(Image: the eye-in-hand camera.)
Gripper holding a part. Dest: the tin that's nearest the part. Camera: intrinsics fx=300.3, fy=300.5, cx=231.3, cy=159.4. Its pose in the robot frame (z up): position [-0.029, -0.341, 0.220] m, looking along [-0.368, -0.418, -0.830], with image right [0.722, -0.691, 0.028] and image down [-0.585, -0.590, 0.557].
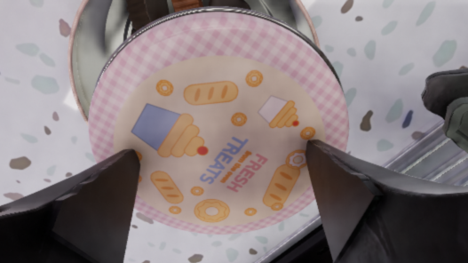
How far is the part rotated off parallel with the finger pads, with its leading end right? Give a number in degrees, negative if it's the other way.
0
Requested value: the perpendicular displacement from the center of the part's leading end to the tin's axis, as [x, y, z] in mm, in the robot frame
[9.2, 26.4, 0.0]
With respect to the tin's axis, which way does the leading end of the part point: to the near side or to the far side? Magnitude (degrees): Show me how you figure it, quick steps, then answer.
If it were straight, the part would be seen about 30° from end-on
It's seen about 35° from end-on
Its tail end leans 35 - 30 = 5° to the far side, so its leading end points to the near side
=> 5° to the near side
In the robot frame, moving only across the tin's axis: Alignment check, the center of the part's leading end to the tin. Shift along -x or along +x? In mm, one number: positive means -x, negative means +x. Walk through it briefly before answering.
Move right ≈ -14.3 mm, along [0.64, -0.77, 0.00]
Move to the far side ≈ -24.0 mm, along [-0.77, -0.64, 0.00]
x: -14.3 × 0.64 + -24.0 × -0.77 = 9.3 mm
=> -9.3
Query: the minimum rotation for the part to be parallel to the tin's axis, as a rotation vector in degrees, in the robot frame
[-3, 3, 0]
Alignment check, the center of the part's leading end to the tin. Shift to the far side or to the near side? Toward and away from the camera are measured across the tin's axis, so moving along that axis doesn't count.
near side
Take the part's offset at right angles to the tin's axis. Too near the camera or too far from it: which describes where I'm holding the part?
Too far from it.
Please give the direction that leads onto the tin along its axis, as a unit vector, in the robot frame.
[0.00, 0.00, -1.00]
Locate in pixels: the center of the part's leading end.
x=220, y=141
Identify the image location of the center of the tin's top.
x=198, y=93
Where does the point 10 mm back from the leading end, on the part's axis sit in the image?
x=220, y=152
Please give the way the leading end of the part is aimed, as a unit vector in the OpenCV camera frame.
[-0.03, -0.62, 0.78]
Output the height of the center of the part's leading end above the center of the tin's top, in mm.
7.7
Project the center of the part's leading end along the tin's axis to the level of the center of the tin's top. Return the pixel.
x=220, y=134
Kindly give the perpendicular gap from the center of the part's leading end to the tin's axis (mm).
28.0
